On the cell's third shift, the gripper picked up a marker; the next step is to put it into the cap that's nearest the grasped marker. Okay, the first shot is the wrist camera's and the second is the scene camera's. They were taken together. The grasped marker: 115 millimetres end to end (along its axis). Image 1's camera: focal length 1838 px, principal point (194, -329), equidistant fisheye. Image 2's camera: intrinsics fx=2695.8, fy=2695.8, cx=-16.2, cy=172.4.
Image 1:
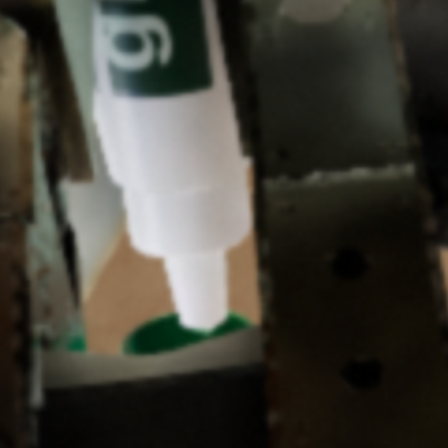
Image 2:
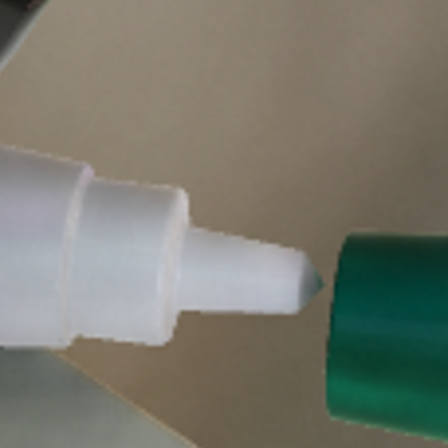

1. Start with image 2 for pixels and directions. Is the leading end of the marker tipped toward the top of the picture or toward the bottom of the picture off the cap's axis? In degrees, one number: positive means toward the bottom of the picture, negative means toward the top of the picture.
+1
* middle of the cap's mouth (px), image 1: (188, 337)
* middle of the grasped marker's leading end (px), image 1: (205, 334)
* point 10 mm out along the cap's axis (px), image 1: (177, 255)
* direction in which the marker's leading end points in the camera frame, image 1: [0.12, 0.99, 0.11]
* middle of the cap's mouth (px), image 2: (337, 324)
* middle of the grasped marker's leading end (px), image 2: (325, 285)
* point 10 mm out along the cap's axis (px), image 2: (213, 311)
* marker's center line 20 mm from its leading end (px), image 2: (80, 255)
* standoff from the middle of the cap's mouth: 1 mm
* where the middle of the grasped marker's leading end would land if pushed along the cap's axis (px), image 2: (340, 286)
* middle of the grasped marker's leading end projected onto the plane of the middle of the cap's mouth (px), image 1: (206, 344)

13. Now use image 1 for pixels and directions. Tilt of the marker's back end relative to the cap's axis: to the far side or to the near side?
near side

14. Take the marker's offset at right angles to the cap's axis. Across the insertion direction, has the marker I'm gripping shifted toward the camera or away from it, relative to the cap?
It has shifted toward the camera.
